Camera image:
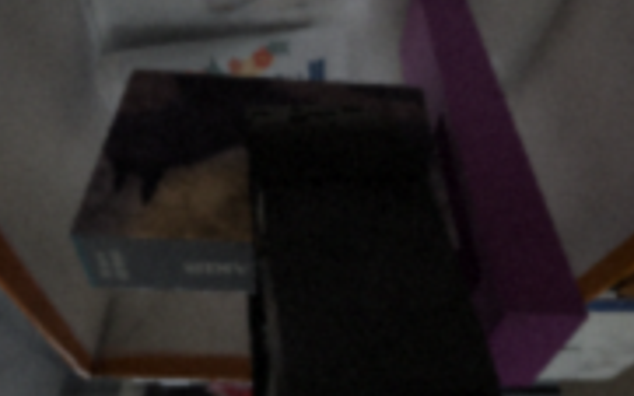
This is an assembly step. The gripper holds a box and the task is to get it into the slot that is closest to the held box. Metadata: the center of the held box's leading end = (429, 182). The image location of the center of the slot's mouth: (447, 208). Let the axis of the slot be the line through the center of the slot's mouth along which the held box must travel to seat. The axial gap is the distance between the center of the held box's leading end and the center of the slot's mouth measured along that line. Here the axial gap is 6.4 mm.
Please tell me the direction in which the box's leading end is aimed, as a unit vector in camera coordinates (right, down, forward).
[0.99, 0.06, 0.10]

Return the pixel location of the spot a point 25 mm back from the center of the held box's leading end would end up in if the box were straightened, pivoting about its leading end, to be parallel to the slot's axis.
(341, 176)

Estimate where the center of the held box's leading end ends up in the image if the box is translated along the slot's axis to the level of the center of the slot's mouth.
(452, 183)

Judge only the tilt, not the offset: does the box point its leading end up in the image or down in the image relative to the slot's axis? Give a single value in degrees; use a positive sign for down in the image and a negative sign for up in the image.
-0.9

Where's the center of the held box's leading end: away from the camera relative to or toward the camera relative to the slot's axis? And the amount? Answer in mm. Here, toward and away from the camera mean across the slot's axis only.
Hard to tell from this view: somewhere between 13 mm toward and 2 mm away. A closer look or another angle would help.
